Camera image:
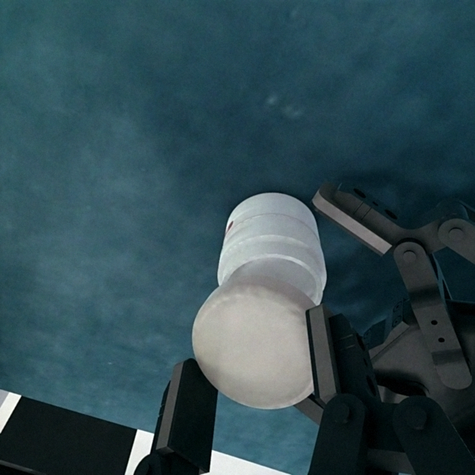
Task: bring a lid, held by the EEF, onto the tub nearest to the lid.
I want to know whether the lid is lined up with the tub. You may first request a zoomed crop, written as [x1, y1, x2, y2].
[140, 220, 370, 450]
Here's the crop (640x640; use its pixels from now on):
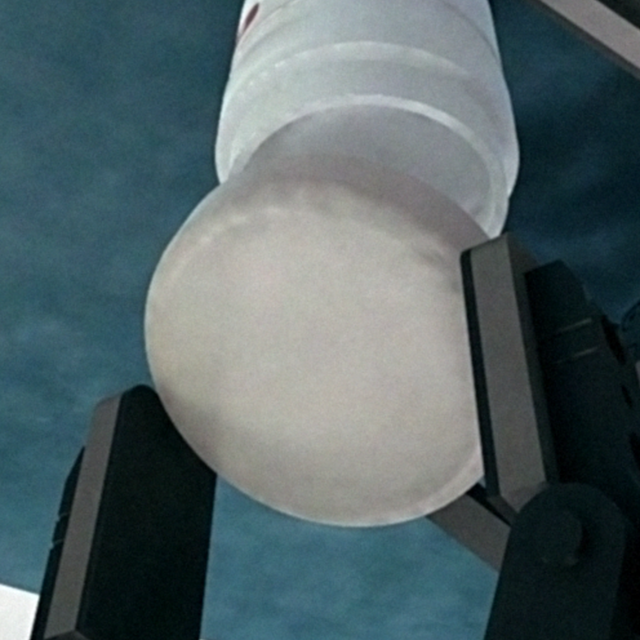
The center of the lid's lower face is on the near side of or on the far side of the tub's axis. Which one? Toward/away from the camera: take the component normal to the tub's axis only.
far side
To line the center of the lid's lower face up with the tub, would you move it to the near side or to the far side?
near side
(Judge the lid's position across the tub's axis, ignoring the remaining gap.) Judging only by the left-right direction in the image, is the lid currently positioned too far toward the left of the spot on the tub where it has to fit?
Yes
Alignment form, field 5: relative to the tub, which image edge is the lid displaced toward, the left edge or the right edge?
Left edge
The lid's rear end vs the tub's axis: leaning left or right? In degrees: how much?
12 degrees left
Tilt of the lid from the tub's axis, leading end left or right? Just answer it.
right
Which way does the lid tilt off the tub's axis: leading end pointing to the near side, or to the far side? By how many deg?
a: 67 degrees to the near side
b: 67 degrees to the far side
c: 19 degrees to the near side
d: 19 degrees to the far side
d
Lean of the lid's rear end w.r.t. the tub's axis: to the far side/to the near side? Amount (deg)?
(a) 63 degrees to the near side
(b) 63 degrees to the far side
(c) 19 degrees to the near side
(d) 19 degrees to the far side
c
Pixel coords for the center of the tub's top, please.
(365, 205)
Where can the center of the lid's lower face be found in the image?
(338, 324)
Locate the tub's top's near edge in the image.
(367, 94)
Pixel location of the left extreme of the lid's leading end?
(166, 300)
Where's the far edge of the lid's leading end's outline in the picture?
(325, 479)
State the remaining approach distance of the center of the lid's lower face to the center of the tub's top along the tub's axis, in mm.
16.1 mm
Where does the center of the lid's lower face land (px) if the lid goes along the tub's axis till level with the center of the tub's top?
(340, 246)
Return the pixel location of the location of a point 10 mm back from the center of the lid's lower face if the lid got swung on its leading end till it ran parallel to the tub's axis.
(337, 379)
